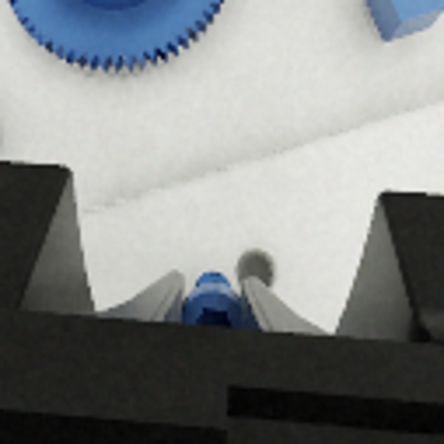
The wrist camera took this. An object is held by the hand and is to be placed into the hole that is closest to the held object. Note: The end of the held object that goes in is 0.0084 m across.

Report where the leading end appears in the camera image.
(212, 290)

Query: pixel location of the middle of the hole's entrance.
(256, 271)

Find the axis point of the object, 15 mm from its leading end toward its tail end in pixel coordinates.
(211, 308)

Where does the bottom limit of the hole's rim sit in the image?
(257, 294)

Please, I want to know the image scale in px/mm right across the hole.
4.5

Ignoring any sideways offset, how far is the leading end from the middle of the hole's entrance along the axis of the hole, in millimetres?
Hard to tell from nearly end-on: about 0 to 16 mm. A side view would settle it.

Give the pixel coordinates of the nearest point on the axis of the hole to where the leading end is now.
(256, 270)

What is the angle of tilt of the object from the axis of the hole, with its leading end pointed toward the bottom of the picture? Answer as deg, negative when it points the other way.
-12

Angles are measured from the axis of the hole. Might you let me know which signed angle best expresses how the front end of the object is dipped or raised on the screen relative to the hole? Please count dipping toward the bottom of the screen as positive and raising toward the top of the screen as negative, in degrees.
-12°

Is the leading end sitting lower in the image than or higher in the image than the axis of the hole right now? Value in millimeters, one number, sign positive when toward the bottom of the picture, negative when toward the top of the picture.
3.9

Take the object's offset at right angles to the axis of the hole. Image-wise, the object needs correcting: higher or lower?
Higher
